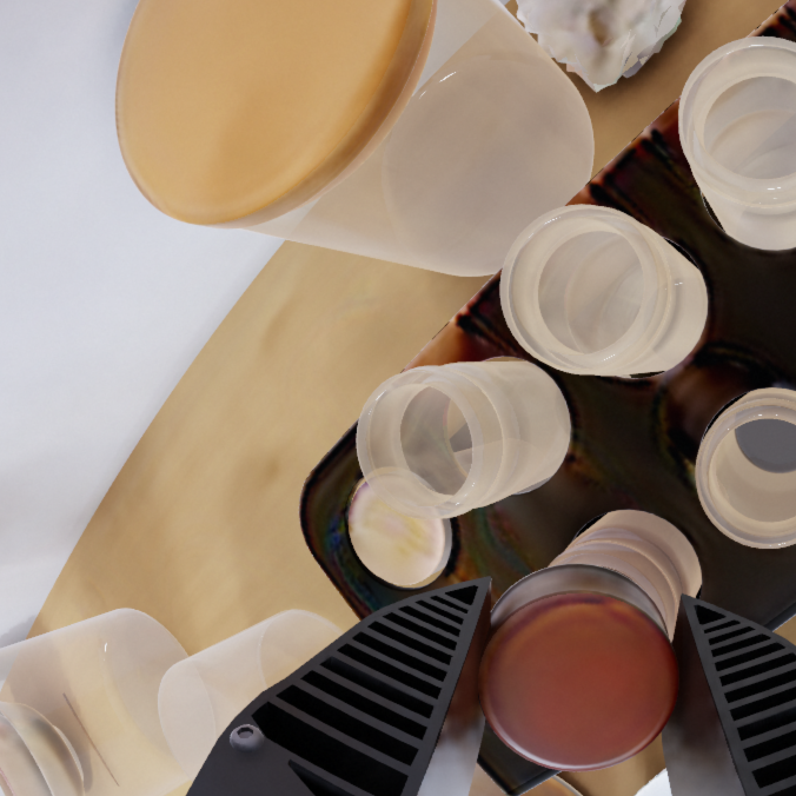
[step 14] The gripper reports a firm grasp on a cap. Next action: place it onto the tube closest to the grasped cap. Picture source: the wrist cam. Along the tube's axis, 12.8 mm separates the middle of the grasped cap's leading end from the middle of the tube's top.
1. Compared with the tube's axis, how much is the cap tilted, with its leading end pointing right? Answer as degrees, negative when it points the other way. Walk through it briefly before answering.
Leading end at (575, 652)
10 mm back along its center line: (577, 675)
If it were straight, that would be at (555, 676)
The difference has a component of 21.1 px right
At about 6.35 px/mm, that's 21.1 / 6.35 = 3.3 mm
Its rear end leans asin(3.3 / 10) = 19° that way, so its leading end points left
Answer: -19
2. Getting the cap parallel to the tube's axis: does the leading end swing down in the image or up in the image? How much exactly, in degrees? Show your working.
Leading end at (575, 652)
10 mm back along its center line: (577, 675)
If it were straight, that would be at (555, 676)
The difference has a component of 2.8 px up in the image
At about 5.8 px/mm, that's 2.8 / 5.8 = 0.5 mm
Its rear end leans asin(0.5 / 10) = 3° that way, so its leading end points down in the image
Answer: up, 3°
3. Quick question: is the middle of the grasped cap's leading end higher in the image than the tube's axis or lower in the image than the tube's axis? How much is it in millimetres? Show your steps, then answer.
Leading end at (575, 652), tube at (596, 622)
Gap along the axis ≈ 12.8 mm
Pushed straight on, it lands at (597, 625)
Its miss has a component of 2.1 px down in the image
Scale that way ≈ 5.06 px/mm
Offset = 2.1 / 5.06 = 0.4 mm
Answer: lower, 0.4 mm
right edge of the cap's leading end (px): (669, 650)
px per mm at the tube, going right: 5.4
